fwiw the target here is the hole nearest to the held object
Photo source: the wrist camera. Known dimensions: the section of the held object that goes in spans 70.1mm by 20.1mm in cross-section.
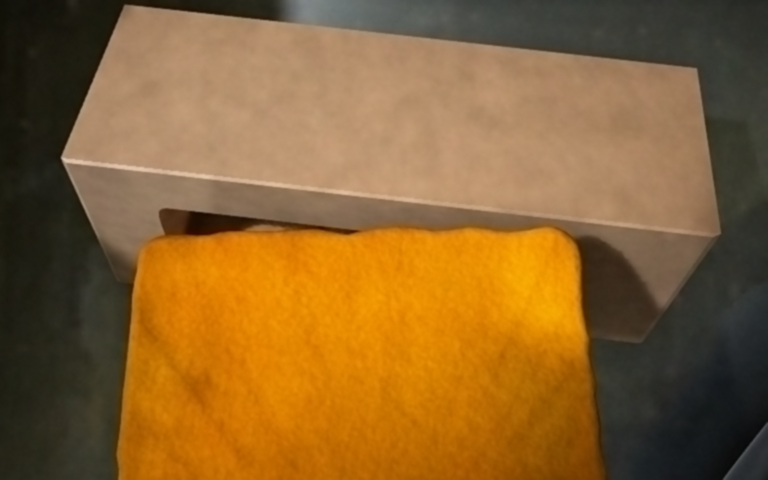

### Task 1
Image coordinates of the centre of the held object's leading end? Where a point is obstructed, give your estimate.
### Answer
(360,244)
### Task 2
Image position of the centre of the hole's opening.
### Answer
(344,258)
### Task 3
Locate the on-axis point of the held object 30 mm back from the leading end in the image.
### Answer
(363,426)
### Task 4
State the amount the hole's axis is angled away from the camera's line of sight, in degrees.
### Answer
59 degrees
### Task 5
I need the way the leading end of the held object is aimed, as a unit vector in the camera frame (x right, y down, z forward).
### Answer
[-0.03, -0.93, 0.36]
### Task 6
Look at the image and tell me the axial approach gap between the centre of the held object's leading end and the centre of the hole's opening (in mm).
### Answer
11 mm
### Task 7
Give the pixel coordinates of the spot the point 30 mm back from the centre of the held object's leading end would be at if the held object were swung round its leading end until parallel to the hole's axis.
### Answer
(335,414)
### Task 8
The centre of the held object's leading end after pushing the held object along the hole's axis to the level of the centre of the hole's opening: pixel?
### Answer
(367,194)
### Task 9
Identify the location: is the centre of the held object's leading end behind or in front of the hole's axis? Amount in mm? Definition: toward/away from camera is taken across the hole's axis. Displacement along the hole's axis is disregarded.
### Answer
in front, 23 mm
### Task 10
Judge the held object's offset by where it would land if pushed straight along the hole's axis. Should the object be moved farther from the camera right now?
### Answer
Yes
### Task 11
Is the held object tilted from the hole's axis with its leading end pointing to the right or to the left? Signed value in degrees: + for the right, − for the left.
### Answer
-9
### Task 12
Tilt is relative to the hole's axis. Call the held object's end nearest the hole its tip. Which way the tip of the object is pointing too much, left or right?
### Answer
It points too much to the left.
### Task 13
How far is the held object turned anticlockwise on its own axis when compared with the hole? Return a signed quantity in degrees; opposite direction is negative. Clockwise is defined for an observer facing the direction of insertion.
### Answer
-1
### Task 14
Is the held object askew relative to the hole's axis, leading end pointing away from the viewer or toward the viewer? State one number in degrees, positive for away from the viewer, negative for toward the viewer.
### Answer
-11
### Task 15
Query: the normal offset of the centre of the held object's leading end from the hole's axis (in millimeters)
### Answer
23 mm
